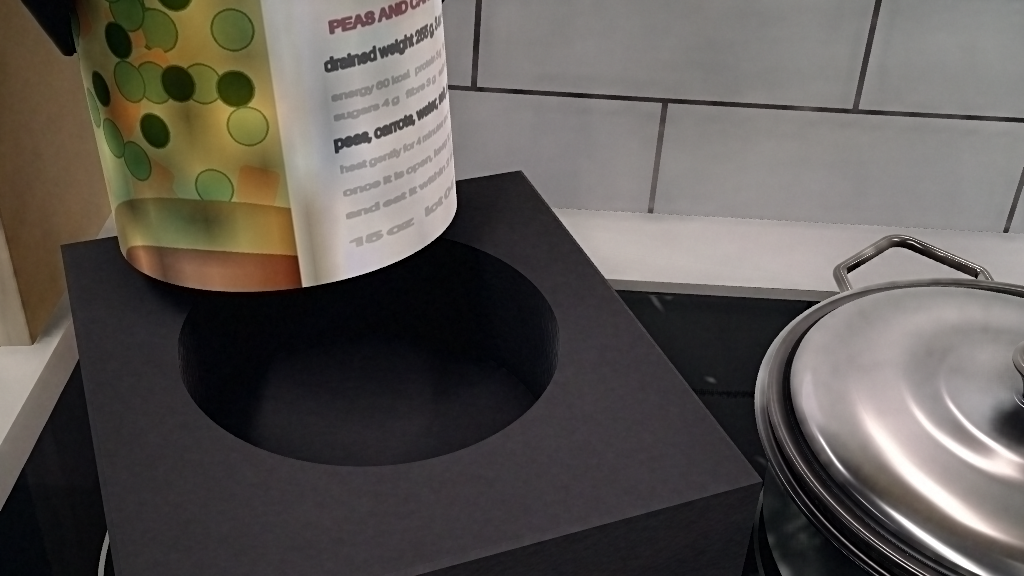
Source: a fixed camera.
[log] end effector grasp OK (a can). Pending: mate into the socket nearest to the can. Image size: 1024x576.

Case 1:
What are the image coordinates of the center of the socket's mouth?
(371, 333)
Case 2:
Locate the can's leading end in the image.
(291, 215)
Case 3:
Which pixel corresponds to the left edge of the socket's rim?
(177, 345)
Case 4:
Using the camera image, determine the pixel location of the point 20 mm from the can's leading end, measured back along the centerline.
(276, 115)
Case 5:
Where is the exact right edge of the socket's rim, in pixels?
(557, 322)
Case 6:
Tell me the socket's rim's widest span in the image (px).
383
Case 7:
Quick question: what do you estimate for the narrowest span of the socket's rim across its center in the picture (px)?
235
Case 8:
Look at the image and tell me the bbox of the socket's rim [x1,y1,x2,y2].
[177, 230, 560, 465]
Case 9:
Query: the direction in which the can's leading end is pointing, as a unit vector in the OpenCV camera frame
[0.05, 0.88, 0.46]
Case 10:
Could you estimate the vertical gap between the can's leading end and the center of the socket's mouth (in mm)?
8
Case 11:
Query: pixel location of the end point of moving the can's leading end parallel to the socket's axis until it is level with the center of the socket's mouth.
(293, 248)
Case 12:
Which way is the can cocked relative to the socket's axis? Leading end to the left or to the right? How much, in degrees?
4° right
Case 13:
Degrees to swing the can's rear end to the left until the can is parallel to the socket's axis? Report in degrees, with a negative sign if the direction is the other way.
-4
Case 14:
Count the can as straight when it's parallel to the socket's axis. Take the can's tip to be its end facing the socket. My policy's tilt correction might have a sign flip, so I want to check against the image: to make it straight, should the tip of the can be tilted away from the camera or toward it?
The tip should be tilted away from the camera.
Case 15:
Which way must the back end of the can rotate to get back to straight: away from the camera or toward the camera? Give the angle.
Toward the camera, 9°
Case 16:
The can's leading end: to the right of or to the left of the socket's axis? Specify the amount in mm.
13 mm left
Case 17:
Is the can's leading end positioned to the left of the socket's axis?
yes
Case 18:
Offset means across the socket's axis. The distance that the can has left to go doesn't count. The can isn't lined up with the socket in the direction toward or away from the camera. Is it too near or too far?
Too far
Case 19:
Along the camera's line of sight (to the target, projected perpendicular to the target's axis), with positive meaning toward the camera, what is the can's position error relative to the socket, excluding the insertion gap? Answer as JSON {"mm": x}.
{"mm": -28}
